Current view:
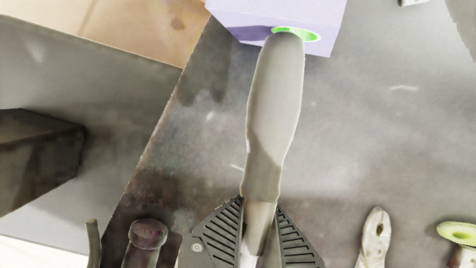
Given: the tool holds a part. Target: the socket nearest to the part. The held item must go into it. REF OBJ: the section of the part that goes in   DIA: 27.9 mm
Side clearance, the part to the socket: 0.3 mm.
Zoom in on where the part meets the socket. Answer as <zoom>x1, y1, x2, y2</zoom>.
<zoom>210, 0, 420, 210</zoom>
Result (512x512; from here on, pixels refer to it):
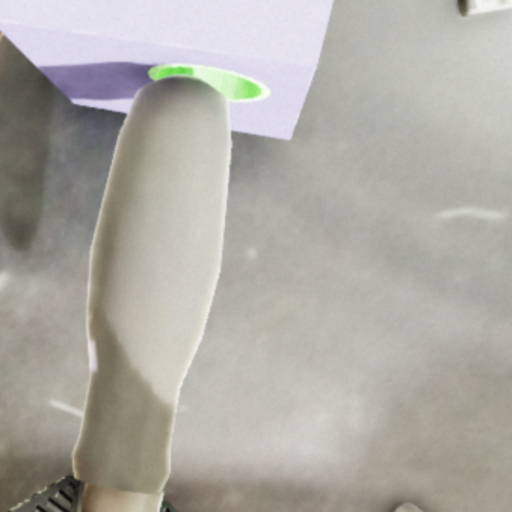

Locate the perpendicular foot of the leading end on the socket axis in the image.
[206, 92]

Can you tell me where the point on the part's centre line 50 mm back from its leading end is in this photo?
[149, 267]

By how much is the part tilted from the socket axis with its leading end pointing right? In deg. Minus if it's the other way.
-1.4

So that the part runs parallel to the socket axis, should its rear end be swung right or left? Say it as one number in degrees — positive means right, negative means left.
-1.4

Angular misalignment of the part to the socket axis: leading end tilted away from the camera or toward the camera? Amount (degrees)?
Away, 12.9°

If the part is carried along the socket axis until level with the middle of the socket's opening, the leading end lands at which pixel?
[187, 77]

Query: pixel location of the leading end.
[186, 86]

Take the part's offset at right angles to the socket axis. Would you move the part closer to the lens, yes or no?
No

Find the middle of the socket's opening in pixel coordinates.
[208, 84]

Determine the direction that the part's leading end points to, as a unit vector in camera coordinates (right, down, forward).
[0.21, -0.97, 0.10]
